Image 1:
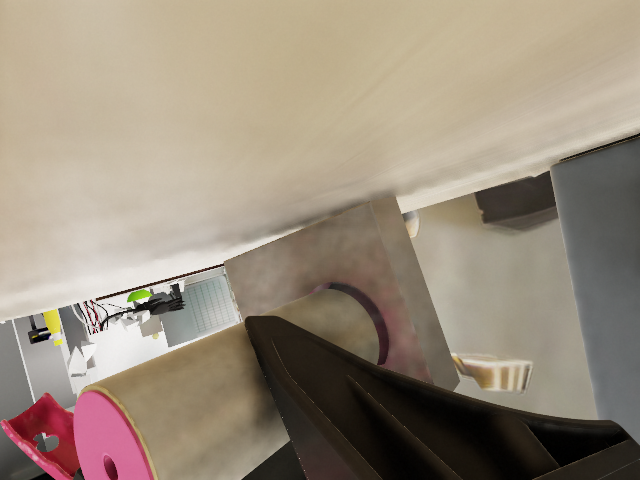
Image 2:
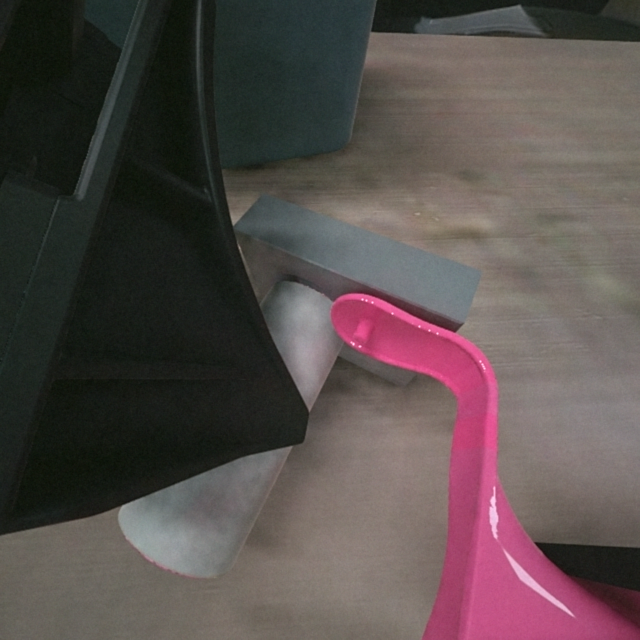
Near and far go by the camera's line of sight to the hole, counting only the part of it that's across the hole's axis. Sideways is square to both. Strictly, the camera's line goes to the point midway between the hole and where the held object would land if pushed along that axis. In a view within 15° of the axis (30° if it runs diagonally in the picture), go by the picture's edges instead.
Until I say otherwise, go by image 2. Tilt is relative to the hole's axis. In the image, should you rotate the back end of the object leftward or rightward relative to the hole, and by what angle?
Leftward, 2°

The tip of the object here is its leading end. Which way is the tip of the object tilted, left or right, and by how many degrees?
Left, 2 degrees

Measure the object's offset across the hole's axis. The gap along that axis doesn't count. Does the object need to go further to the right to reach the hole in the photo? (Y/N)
N

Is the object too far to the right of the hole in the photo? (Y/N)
Y

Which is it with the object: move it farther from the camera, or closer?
Move it farther from the camera, 2 mm.

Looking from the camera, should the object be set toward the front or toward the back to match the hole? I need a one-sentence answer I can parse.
It should be set toward the back.
